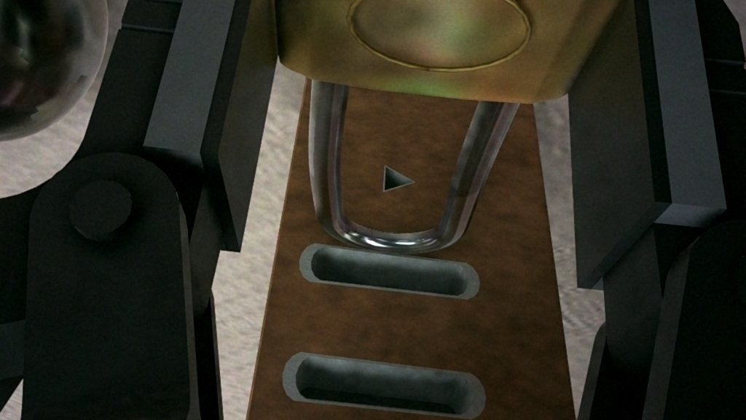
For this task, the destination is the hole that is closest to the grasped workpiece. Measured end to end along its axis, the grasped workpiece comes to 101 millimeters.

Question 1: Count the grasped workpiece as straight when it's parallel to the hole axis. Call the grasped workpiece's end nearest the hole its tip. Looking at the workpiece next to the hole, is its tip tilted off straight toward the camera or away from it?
Its tip is tilted off away from the camera.

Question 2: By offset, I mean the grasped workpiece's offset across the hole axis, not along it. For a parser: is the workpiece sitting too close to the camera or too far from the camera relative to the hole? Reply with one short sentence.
It is too far from the camera.

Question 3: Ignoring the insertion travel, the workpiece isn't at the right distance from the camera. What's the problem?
It's too far from the camera.

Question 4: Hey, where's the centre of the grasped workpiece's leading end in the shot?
(387, 247)

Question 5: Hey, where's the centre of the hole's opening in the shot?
(390, 270)

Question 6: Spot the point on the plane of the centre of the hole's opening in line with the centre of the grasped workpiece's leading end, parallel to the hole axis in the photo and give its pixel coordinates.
(383, 263)

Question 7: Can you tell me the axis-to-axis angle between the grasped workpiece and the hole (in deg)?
16°
